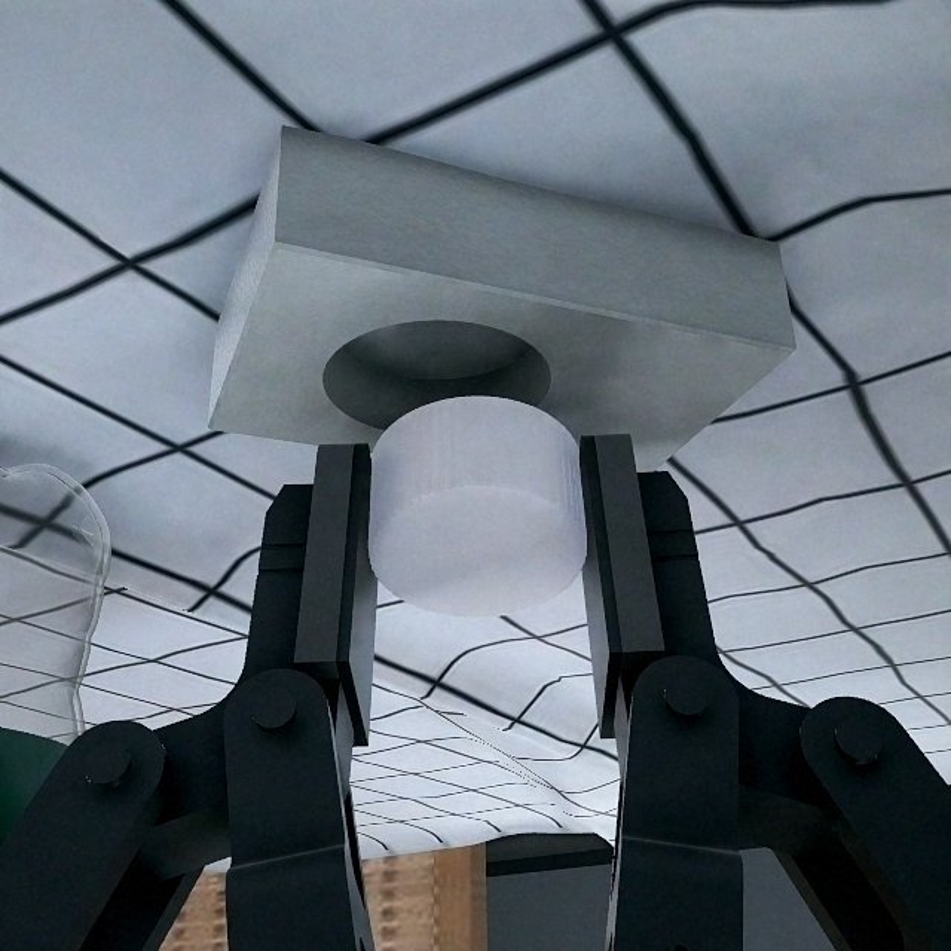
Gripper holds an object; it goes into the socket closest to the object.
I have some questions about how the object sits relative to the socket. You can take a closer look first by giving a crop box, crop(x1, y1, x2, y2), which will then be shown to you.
crop(230, 170, 760, 700)
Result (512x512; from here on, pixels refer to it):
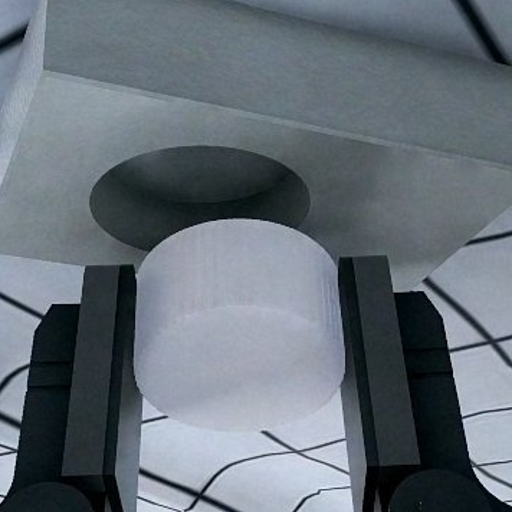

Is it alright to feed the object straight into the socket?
No. Tilt the object's back end 15° further from the camera, pivoting on its leading end. Shift the object 5 mm to the left and 13 mm nearer to the camera. Then push it straight in.

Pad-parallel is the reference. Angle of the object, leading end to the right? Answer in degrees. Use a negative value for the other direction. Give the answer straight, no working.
0
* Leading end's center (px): (237, 289)
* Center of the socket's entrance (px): (200, 206)
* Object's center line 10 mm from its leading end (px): (238, 340)
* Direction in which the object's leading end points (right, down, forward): [-0.02, -0.76, 0.65]
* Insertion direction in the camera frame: [-0.02, -0.90, 0.44]
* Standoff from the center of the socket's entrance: 7 mm
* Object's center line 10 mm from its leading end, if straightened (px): (239, 348)
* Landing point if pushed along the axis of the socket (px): (236, 247)
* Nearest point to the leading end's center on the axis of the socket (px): (200, 250)
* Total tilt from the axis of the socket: 15°
